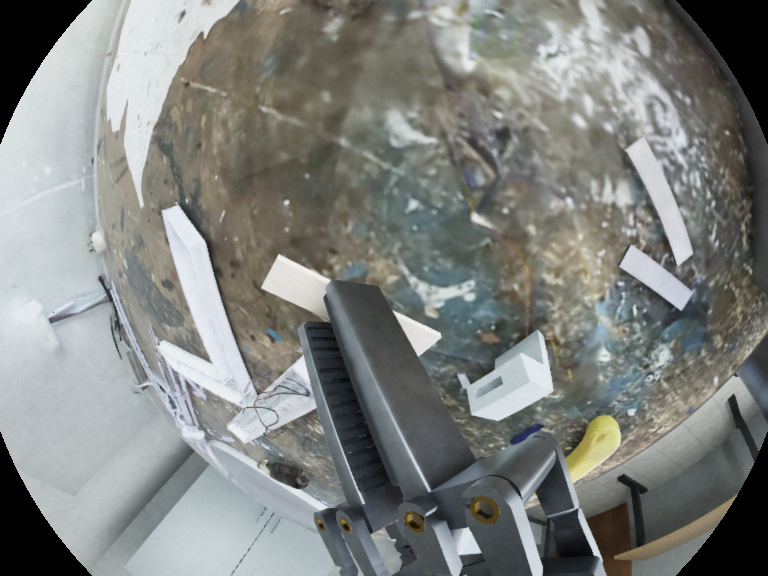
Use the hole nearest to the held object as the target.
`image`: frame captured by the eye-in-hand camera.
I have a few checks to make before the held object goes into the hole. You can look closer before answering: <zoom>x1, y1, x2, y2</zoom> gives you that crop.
<zoom>380, 290, 530, 440</zoom>
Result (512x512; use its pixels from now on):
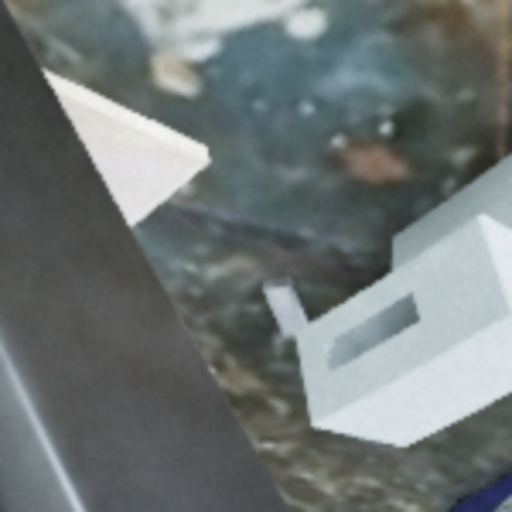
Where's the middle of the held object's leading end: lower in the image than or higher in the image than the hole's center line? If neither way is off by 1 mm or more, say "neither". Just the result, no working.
Higher
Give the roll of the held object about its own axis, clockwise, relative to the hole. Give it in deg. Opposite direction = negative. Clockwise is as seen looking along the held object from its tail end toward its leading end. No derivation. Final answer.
-3.3
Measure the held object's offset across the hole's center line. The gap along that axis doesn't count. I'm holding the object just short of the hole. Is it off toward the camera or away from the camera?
It's off away from the camera.
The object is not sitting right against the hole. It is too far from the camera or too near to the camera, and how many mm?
Too far from the camera, by 7 mm.
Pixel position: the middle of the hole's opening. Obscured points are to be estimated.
[370, 333]
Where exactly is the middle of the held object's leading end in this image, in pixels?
[169, 188]
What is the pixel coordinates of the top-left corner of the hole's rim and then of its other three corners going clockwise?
[323, 345], [412, 291], [420, 320], [329, 373]
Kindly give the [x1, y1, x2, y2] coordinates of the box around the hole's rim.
[323, 291, 420, 373]
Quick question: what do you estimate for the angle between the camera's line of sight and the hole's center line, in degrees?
40.6
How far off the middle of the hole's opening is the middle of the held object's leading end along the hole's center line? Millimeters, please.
40 mm
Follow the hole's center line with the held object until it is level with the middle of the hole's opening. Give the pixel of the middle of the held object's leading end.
[360, 269]
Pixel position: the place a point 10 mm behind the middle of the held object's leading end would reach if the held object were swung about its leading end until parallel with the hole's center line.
[109, 161]
